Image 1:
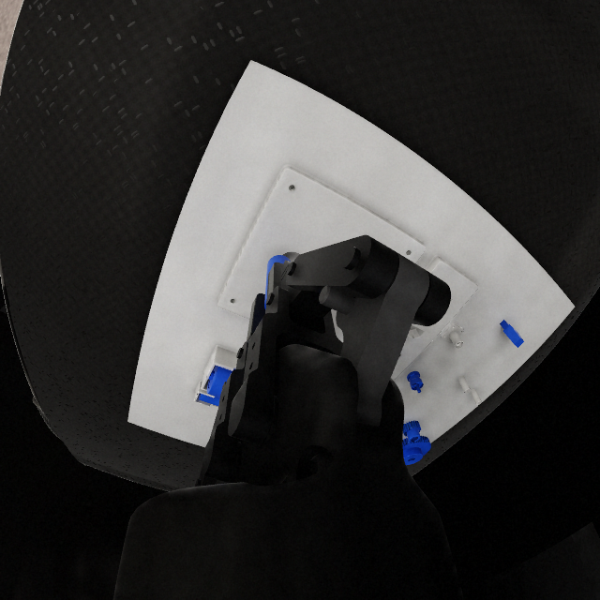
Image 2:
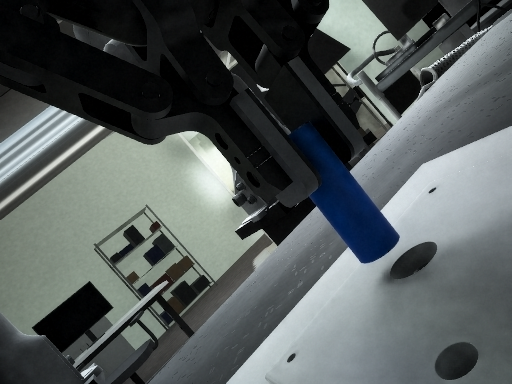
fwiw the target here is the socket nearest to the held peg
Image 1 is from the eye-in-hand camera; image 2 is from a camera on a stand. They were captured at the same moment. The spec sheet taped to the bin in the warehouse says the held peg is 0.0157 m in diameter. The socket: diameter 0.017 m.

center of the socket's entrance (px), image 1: [291, 263]
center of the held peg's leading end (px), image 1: [279, 266]
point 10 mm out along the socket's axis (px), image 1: [292, 271]
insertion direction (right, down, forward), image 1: [-0.05, -0.56, 0.82]
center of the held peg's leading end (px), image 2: [380, 249]
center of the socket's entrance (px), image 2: [412, 259]
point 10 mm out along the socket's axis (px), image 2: [392, 236]
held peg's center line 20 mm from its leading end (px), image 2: [343, 202]
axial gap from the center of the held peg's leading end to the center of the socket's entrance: 0.68 cm
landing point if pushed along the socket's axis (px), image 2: [393, 264]
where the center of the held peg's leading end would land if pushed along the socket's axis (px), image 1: [279, 261]
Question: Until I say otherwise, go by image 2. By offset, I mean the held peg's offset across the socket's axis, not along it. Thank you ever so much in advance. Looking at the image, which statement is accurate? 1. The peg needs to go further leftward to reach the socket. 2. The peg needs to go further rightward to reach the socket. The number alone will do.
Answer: 2
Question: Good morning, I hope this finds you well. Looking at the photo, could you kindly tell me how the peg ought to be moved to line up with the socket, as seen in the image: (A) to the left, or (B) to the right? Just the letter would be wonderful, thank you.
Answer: B
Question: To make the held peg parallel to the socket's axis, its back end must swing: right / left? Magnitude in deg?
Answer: 3 degrees left
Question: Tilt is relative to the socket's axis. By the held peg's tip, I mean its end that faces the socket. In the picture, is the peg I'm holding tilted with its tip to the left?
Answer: Yes
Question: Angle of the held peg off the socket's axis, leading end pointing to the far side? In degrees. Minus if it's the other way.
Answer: -3
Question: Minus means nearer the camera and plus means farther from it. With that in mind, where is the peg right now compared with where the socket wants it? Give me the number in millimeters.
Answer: +5.8 mm
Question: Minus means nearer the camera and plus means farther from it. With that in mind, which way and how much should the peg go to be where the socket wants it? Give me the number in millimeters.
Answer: -5.8 mm
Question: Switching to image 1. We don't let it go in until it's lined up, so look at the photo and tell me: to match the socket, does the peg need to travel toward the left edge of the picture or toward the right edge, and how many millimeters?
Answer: Toward the right edge, 7.9 mm
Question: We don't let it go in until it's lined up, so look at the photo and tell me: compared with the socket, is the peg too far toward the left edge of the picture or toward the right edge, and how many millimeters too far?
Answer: Toward the left edge, 7.9 mm
